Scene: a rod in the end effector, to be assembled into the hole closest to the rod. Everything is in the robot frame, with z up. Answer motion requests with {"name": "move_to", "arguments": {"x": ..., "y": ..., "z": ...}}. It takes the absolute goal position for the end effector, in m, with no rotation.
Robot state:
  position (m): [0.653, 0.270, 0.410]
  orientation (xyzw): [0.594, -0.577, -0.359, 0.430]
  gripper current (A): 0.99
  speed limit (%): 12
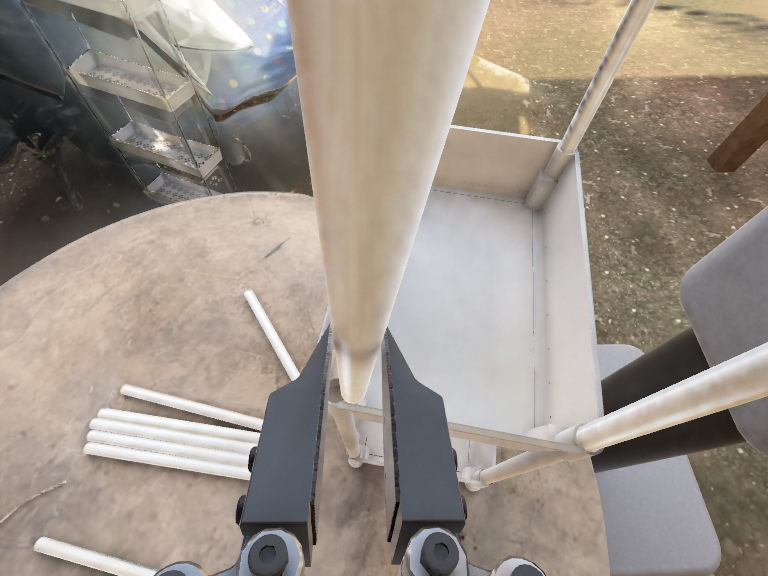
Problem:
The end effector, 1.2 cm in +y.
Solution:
{"name": "move_to", "arguments": {"x": 0.653, "y": 0.282, "z": 0.410}}
